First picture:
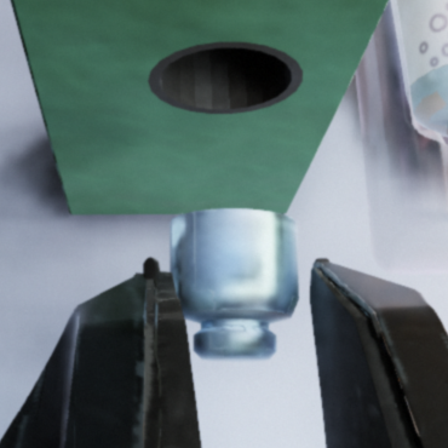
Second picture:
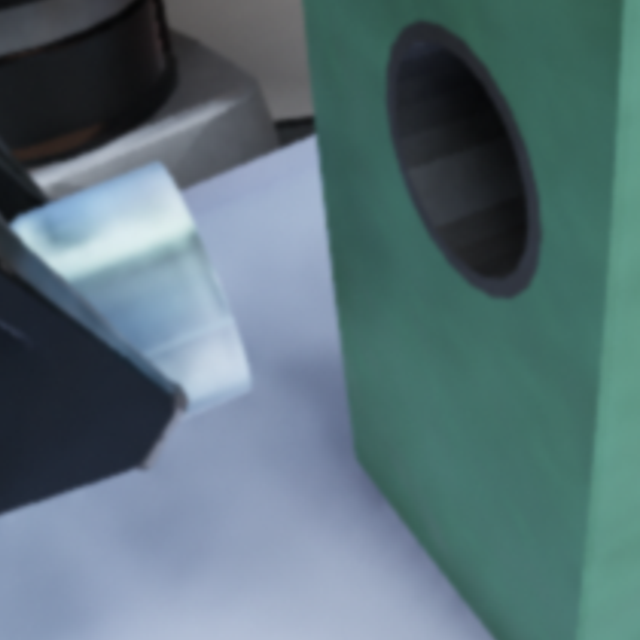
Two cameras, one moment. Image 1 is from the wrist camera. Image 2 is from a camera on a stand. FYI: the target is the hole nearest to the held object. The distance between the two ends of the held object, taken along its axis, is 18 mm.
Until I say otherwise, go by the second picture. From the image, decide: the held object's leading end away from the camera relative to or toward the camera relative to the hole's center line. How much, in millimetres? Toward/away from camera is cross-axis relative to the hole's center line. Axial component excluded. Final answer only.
Away, 0.9 mm
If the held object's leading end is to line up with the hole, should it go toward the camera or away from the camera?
Toward
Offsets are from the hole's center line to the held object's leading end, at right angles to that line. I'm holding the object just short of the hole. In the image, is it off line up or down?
down
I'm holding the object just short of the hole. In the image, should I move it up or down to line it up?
up
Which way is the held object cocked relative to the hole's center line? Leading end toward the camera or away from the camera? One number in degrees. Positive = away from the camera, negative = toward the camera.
-3
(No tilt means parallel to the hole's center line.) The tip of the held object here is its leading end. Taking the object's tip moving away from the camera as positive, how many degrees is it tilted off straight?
-3°
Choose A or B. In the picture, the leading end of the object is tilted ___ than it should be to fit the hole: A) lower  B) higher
B
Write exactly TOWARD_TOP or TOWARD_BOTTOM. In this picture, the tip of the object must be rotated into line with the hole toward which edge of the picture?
TOWARD_BOTTOM
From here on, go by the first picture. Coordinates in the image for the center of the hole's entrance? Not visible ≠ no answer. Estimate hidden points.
(225, 80)
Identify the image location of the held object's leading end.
(233, 223)
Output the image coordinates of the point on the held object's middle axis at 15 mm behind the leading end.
(235, 333)
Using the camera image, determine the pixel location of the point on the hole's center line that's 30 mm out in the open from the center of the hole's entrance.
(235, 285)
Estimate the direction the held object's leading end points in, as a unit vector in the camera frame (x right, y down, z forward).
[0.01, -0.96, 0.27]
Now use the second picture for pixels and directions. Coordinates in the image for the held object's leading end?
(203, 275)
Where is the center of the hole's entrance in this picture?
(456, 162)
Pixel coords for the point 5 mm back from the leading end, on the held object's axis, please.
(137, 302)
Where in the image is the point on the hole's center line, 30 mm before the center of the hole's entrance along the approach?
(72, 296)
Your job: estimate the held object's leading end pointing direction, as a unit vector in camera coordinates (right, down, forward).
[0.85, -0.34, 0.39]
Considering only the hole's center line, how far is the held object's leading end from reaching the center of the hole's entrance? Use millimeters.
20.8 mm
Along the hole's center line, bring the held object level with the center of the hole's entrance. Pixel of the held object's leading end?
(458, 183)
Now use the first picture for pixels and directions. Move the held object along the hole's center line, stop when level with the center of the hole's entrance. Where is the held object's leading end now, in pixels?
(226, 86)
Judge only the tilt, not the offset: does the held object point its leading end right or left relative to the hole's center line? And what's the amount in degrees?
Right, 1 deg
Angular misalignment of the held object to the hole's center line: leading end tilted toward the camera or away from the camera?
Toward
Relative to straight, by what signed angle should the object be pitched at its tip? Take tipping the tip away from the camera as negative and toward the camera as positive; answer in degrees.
-4°
